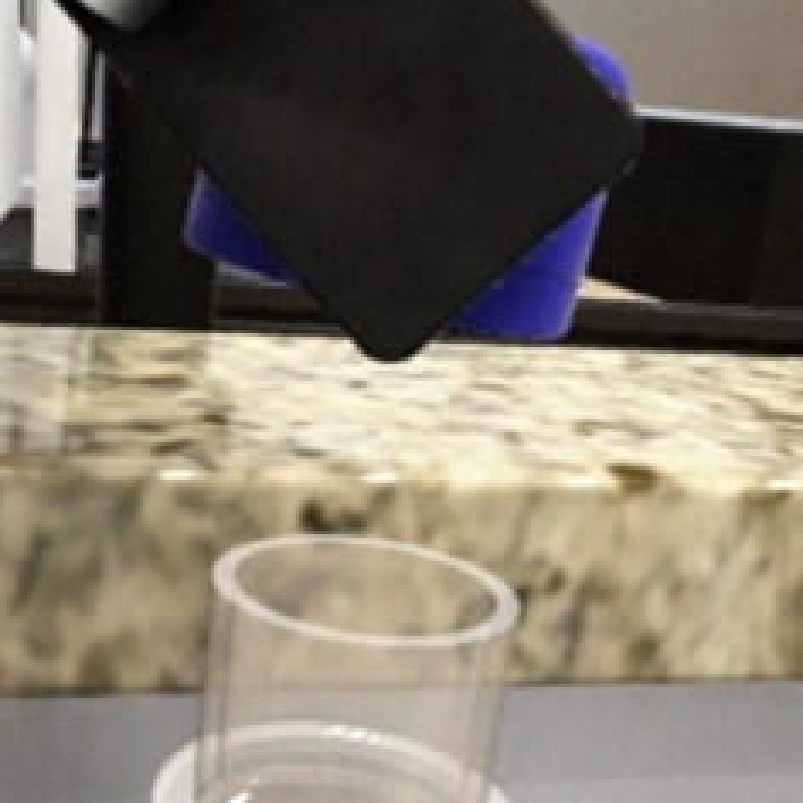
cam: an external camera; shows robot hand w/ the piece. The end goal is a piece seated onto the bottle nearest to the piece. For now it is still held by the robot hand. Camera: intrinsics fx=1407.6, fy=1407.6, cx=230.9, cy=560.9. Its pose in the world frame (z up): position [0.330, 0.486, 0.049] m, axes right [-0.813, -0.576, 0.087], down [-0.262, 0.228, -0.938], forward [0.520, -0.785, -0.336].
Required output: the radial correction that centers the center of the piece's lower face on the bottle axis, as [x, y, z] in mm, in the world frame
[-2.0, -1.0, 0.0]

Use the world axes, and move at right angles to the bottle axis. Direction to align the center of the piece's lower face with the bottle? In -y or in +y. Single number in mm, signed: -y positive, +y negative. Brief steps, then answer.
Move right ≈ 2.3 mm, along [-0.88, -0.47, 0.00]
Move away from the camera ≈ -0.1 mm, along [0.47, -0.88, 0.00]
y: 2.3 × -0.47 + -0.1 × -0.88 = -1.0 mm
=> 1.0

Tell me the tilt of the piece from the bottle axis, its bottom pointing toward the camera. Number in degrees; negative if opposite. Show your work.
If it were straight, the piece would be seen about 82° from end-on
It's seen about 84° from end-on
Its top leans 84 - 82 = 2° away from the camera, so its bottom points toward the camera
=> 2

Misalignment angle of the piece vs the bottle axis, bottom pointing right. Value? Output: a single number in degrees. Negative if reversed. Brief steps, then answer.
Bottom at x=373, y=285
10 mm back along its center line: x=408, y=153
If it were straight, that would be at x=389, y=150
The difference has a component of 19.0 px right
At about 13.51 px/mm, that's 19.0 / 13.51 = 1.4 mm
Its top leans asin(1.4 / 10) = 8° that way, so its bottom points left
=> -8

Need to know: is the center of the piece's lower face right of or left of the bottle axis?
left

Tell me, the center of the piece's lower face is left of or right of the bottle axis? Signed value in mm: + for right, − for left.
-2.3

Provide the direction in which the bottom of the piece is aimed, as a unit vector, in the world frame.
[0.11, 0.10, -0.99]

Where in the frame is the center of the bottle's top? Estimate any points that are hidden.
x=365, y=585

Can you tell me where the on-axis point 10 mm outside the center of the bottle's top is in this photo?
x=380, y=468

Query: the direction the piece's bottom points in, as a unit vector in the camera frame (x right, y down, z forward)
[-0.23, 0.92, 0.31]

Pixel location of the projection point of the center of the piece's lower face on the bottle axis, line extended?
x=402, y=288

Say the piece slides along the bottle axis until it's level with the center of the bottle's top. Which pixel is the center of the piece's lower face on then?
x=337, y=581

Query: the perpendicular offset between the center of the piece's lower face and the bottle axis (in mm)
2.3 mm

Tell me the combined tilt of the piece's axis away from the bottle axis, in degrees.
8 deg
